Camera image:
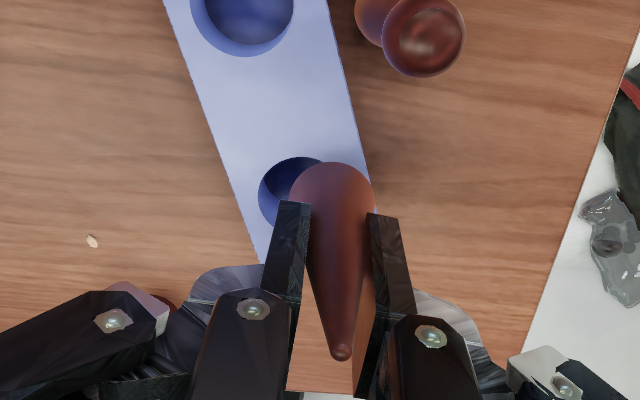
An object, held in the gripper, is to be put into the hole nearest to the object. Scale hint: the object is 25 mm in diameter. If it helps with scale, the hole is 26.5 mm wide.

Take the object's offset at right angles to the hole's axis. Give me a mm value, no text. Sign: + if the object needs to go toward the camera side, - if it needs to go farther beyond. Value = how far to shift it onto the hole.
-1.4

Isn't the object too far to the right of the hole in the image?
Yes

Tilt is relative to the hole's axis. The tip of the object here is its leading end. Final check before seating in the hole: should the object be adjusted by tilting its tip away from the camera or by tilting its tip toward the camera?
It should be adjusted by tilting its tip 9° toward the camera.

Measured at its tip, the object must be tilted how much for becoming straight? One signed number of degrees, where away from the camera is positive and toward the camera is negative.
-9°
